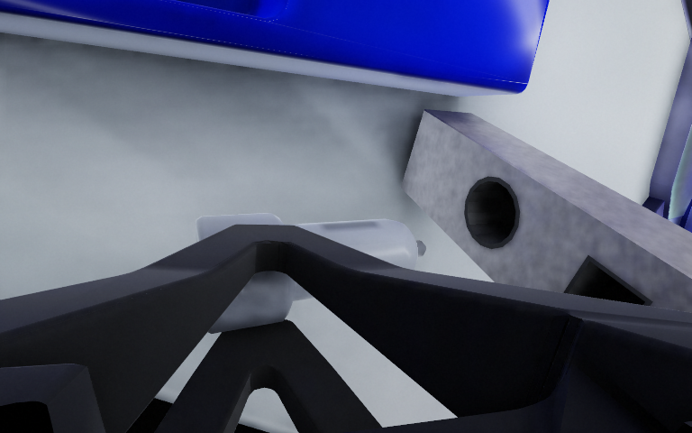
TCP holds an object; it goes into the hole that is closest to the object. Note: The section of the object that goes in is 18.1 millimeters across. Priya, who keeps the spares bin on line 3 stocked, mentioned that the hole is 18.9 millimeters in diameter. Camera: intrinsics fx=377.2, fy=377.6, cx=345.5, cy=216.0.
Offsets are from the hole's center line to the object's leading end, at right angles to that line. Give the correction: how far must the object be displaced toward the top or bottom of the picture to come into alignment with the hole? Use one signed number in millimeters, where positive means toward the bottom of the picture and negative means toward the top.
-8.9 mm
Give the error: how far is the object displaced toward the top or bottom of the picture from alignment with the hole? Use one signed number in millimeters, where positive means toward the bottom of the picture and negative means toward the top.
+8.9 mm
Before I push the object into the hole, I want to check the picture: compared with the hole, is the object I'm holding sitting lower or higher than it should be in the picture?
lower
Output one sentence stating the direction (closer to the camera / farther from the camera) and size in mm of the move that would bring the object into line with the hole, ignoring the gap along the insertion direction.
Move it 4.3 mm closer to the camera.
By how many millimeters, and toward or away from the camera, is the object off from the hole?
4.3 mm away from the camera.
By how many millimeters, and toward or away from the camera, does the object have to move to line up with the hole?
4.3 mm toward the camera.
